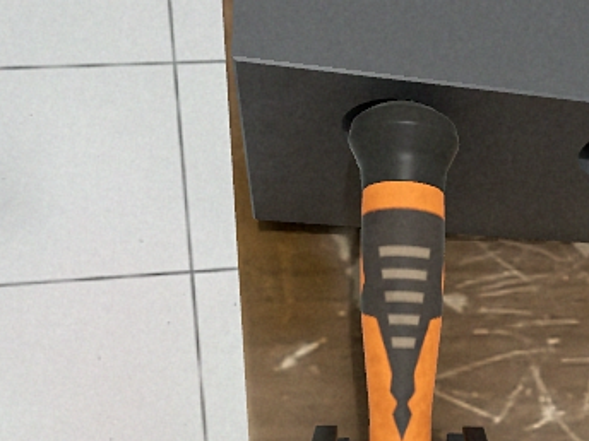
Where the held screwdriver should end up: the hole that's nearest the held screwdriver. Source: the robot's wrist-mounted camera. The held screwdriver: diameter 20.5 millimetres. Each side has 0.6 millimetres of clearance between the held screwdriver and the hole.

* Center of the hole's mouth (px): (395, 131)
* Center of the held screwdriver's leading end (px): (404, 108)
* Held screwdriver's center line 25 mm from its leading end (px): (402, 241)

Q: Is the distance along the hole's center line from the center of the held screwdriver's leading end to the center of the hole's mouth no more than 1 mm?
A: Yes
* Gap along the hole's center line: 0.8 mm
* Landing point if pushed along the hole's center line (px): (404, 104)

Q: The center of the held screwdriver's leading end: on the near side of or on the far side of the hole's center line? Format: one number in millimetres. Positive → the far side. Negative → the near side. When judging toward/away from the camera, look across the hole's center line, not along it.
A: -9.1

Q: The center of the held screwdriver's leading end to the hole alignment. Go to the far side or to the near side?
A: Far side

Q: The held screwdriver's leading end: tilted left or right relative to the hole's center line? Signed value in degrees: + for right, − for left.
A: 1.4

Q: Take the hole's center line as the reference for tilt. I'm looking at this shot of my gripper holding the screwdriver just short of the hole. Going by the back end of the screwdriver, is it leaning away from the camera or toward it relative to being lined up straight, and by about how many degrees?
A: Away from the camera, 8.7°

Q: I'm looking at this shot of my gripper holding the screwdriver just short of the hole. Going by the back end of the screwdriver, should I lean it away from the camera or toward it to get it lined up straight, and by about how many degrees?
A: Toward the camera, 8.7°
